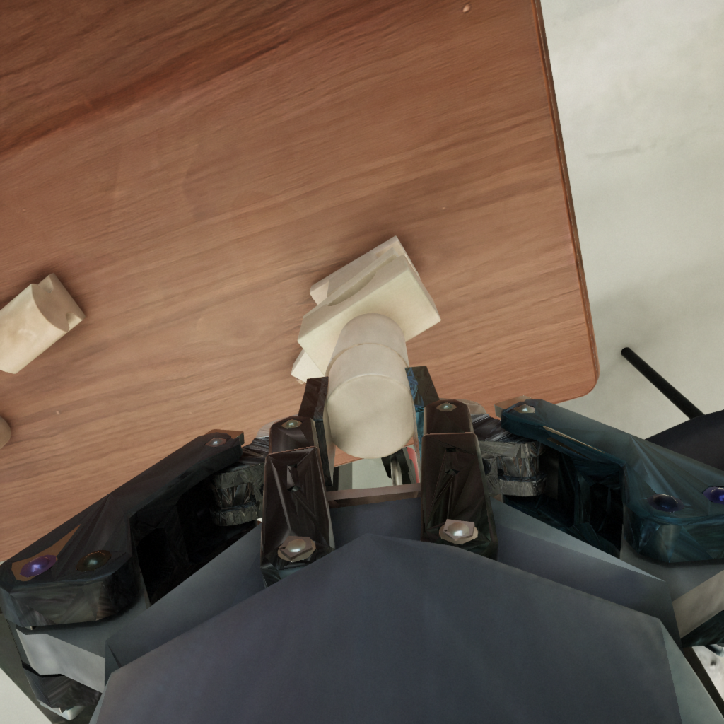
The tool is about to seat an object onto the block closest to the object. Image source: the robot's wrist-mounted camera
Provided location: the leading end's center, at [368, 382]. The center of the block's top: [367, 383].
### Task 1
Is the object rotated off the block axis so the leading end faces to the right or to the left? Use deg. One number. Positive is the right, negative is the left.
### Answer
0

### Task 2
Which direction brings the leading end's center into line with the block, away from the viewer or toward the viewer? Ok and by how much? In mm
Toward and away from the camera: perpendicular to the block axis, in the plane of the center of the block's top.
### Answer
1.8 mm away

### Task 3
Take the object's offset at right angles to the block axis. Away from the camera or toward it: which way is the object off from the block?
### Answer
toward

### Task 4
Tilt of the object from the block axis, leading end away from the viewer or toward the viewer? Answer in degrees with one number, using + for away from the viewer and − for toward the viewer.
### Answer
6

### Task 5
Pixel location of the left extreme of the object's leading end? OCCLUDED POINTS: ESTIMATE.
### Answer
[327, 384]

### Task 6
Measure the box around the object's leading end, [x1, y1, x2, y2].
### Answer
[328, 343, 408, 418]

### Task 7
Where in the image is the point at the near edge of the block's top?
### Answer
[365, 342]

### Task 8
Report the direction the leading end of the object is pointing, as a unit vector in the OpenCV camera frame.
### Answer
[-0.02, -0.33, 0.94]

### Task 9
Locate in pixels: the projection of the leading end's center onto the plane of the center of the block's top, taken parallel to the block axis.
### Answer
[368, 378]
